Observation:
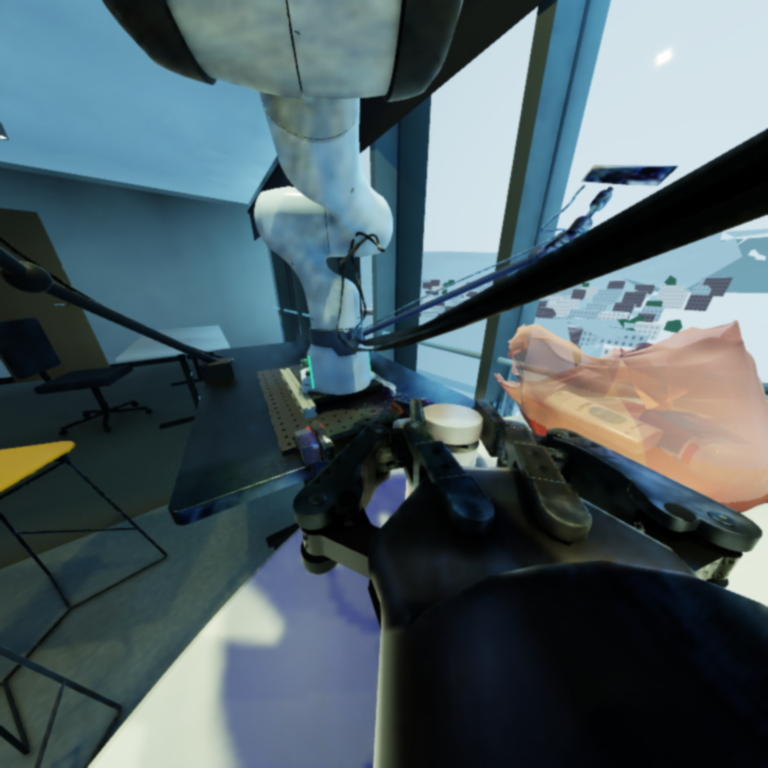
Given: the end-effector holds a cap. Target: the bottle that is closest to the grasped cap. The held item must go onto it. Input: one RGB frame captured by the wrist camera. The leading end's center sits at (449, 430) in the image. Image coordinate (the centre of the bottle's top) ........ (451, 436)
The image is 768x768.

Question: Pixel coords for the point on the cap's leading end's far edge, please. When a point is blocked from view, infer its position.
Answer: (451, 419)

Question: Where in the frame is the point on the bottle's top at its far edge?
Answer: (453, 423)

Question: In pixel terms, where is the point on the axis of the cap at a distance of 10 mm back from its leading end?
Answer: (450, 416)

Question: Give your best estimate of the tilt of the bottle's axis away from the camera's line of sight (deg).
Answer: 57°

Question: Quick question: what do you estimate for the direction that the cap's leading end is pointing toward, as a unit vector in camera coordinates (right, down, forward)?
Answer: [0.00, 0.97, 0.25]

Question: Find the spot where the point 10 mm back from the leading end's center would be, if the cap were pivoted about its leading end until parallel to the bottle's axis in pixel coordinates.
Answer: (451, 417)

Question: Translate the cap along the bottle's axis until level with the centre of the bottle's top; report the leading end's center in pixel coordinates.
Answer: (448, 435)

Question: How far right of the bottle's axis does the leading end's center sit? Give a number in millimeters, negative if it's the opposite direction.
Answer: -2

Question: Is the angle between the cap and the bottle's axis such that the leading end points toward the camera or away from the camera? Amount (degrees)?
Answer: Toward, 7°

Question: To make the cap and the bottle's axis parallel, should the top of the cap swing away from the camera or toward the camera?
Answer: Toward
